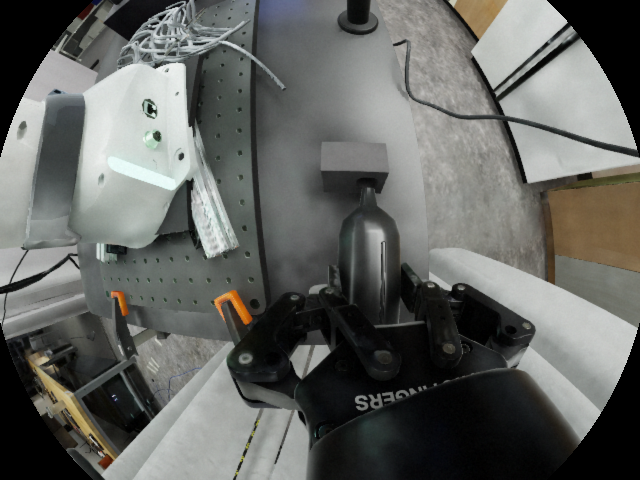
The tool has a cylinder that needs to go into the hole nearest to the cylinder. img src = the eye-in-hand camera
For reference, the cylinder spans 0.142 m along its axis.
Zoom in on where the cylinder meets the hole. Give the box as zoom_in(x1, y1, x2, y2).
zoom_in(310, 140, 430, 260)
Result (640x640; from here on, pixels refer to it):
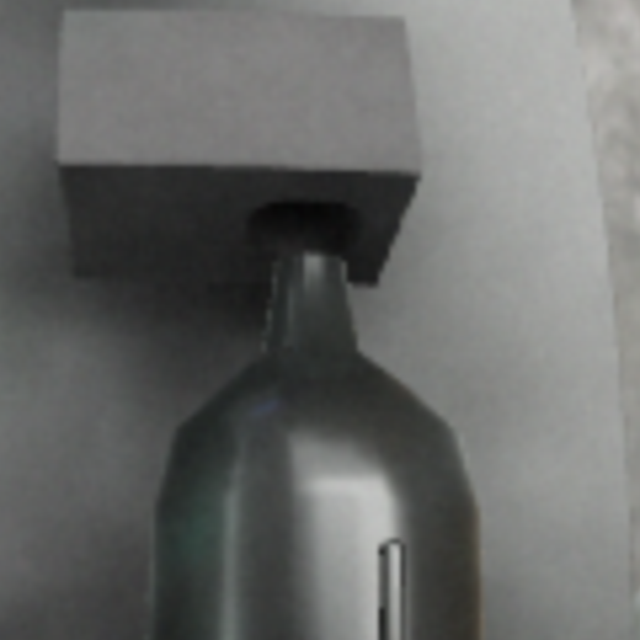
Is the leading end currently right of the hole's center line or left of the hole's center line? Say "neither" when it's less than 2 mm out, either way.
neither
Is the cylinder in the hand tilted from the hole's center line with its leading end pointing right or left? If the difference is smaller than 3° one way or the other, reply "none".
none
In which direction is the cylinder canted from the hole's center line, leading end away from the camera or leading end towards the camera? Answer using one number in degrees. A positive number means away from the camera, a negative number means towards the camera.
-9
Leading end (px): x=309, y=263
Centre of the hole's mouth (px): x=305, y=228
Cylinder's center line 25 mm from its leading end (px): x=312, y=433
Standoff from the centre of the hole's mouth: 5.8 mm
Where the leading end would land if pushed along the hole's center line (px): x=307, y=228
